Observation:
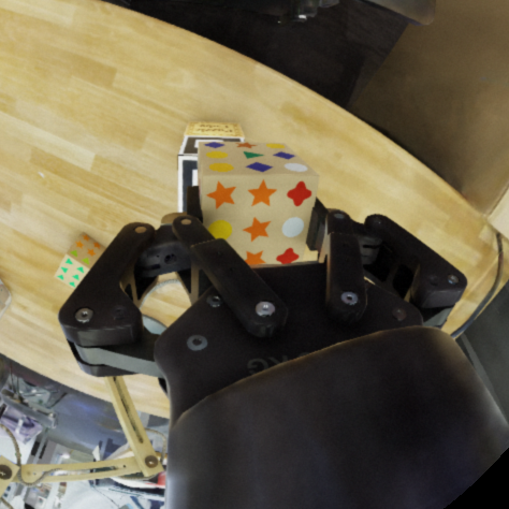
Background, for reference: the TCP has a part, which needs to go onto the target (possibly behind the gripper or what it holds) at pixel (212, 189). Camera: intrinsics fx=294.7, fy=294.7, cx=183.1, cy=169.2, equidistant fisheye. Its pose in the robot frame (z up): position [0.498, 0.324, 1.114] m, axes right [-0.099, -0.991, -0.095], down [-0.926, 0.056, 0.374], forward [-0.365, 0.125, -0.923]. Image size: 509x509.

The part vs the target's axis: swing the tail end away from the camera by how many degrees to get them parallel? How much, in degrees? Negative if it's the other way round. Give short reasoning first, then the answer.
Leading end at (240, 183)
50 mm back along its center line: (255, 221)
If it were straight, that would be at (247, 224)
The difference has a component of 1.6 px towards the camera
At about 1.65 px/mm, that's 1.6 / 1.65 = 1.0 mm
Its tail end leans asin(1.0 / 50) = 1° that way, so its leading end points away from the camera
Answer: 1

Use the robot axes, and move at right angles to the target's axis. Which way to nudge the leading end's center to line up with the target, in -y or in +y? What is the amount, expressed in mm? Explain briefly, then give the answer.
Move right ≈ -20.0 mm, along [0.03, -1.00, 0.00]
Move away from the camera ≈ 18.1 mm, along [-1.00, -0.03, 0.00]
y: -20.0 × -1.0 + 18.1 × -0.03 = 19.5 mm
Answer: +y, 19.5 mm

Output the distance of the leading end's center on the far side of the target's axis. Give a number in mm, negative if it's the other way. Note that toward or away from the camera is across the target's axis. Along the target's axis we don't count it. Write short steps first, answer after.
Leading end at (240, 183), target at (212, 189)
Gap along the axis ≈ 32.1 mm
Pushed straight on, it lands at (236, 165)
Its miss has a component of 21.5 px towards the camera
Scale that way ≈ 1.19 px/mm
Offset = 21.5 / 1.19 = 18.1 mm
Answer: -18.1

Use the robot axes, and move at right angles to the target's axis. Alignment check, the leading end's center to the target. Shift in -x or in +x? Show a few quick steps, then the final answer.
Move right ≈ -20.0 mm, along [0.03, -1.00, 0.00]
Move away from the camera ≈ 18.1 mm, along [-1.00, -0.03, 0.00]
x: -20.0 × 0.03 + 18.1 × -1.0 = -18.7 mm
Answer: -x

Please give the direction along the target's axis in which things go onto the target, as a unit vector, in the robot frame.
[0.00, 0.00, -1.00]

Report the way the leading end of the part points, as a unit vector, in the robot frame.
[-0.02, 0.08, -1.00]
